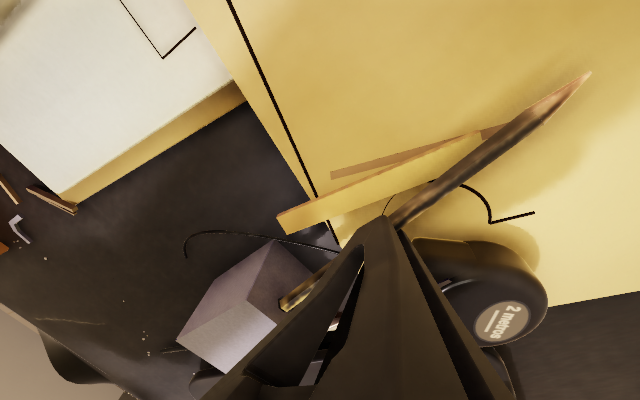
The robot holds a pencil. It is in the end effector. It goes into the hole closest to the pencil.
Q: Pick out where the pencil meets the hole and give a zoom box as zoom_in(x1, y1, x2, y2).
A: zoom_in(240, 240, 340, 340)
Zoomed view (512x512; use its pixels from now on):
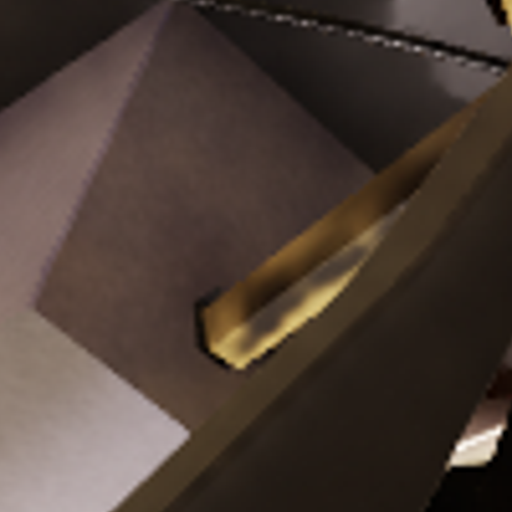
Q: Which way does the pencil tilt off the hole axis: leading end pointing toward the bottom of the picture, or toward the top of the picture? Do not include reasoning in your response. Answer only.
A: Down
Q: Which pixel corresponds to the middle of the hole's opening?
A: [222, 328]
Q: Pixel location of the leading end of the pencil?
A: [231, 331]
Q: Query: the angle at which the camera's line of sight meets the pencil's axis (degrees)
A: 45
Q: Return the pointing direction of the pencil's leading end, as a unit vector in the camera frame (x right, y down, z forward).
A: [-0.65, 0.62, 0.44]
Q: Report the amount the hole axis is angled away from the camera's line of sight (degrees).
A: 47
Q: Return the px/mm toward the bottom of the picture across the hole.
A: 10.8
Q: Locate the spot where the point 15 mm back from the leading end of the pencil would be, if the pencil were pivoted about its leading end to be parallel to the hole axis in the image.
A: [345, 273]
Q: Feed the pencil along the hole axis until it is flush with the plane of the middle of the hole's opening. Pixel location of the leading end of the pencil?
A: [220, 337]
